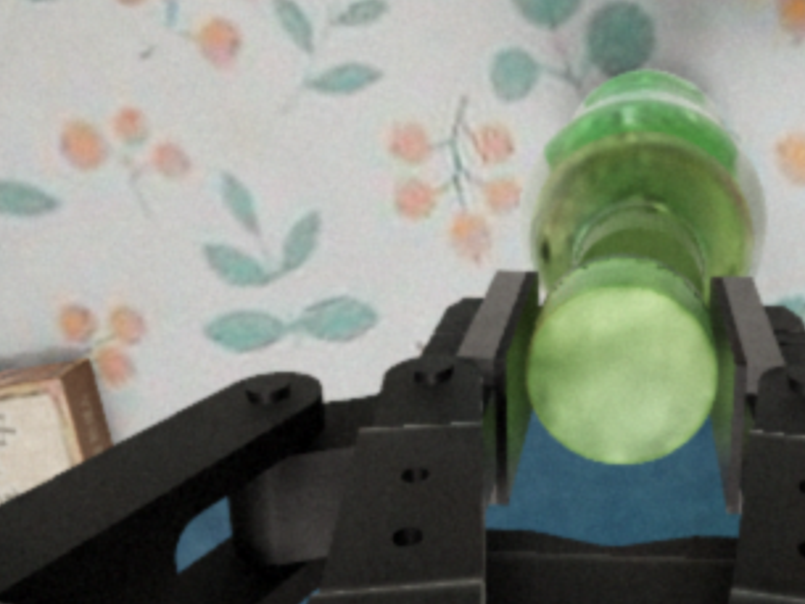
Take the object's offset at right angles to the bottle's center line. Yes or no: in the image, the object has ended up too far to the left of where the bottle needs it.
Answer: Yes
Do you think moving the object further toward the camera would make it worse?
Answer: No
